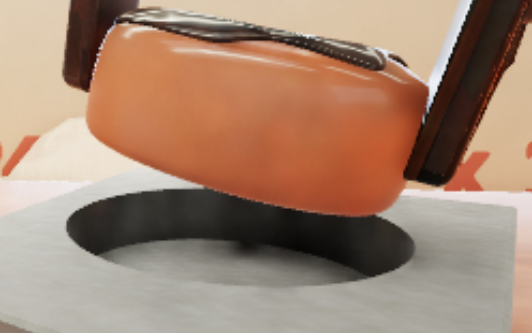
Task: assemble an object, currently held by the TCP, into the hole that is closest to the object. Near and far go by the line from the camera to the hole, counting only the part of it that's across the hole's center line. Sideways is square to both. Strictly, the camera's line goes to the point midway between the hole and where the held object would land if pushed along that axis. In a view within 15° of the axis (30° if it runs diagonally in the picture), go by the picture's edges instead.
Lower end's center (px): (225, 162)
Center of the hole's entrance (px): (223, 224)
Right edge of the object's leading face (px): (384, 204)
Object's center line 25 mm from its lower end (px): (263, 38)
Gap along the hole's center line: 13.1 mm
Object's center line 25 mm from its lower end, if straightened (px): (227, 36)
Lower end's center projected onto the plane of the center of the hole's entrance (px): (224, 224)
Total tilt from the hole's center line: 15°
